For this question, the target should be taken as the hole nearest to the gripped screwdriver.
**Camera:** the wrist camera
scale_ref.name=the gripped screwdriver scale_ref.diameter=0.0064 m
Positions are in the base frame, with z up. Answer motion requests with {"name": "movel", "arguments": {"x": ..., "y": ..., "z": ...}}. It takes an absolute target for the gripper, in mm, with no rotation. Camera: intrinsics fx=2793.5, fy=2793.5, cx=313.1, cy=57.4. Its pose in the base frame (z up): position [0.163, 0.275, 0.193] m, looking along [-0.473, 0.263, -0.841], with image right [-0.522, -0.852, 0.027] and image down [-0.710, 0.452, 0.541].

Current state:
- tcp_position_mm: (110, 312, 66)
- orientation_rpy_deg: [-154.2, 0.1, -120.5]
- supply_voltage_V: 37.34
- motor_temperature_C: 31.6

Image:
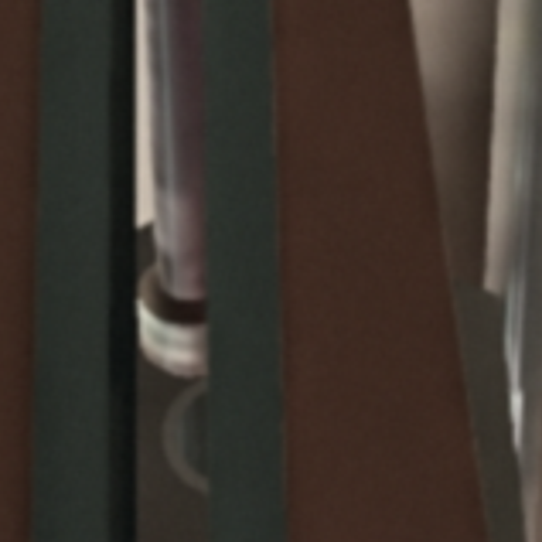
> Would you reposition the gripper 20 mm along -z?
{"name": "movel", "arguments": {"x": 110, "y": 312, "z": 46}}
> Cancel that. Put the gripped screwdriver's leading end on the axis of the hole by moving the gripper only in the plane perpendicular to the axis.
{"name": "movel", "arguments": {"x": 109, "y": 310, "z": 66}}
